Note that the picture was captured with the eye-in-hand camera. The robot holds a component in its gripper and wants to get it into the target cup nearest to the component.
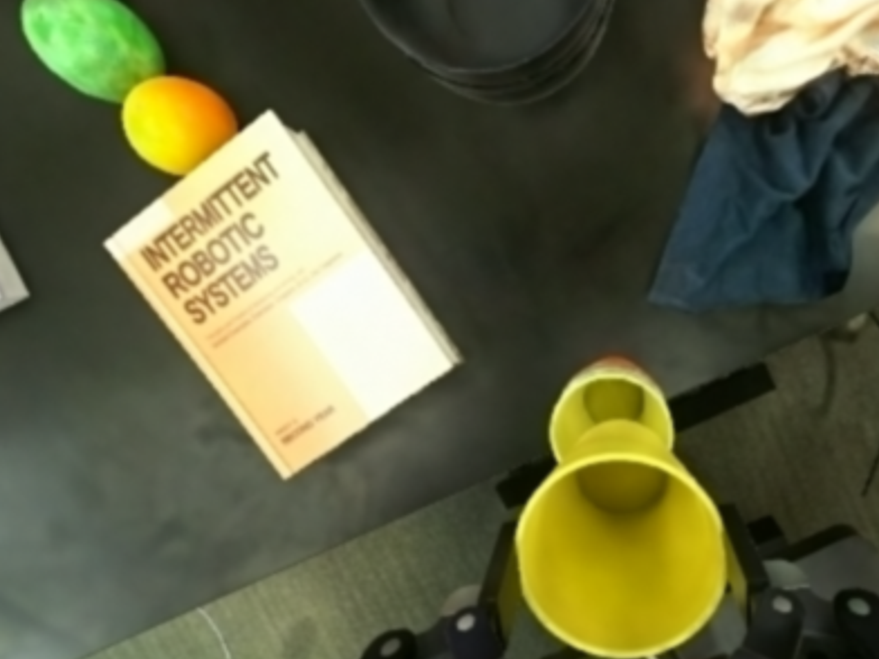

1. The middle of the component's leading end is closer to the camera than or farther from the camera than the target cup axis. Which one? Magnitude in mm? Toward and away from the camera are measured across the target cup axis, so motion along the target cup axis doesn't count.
Farther, 5.5 mm
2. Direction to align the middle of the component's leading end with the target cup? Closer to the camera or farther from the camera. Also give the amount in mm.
Closer, 5.5 mm
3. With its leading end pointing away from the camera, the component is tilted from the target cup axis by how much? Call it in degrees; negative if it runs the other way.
2
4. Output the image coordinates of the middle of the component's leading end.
[620, 468]
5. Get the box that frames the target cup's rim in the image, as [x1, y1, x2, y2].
[553, 377, 669, 489]
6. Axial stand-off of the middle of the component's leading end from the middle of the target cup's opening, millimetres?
Can't tell exactly at this size: probably 11 to 41 mm. A closer look would settle it.
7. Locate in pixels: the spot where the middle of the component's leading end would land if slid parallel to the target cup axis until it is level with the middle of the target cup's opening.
[620, 443]
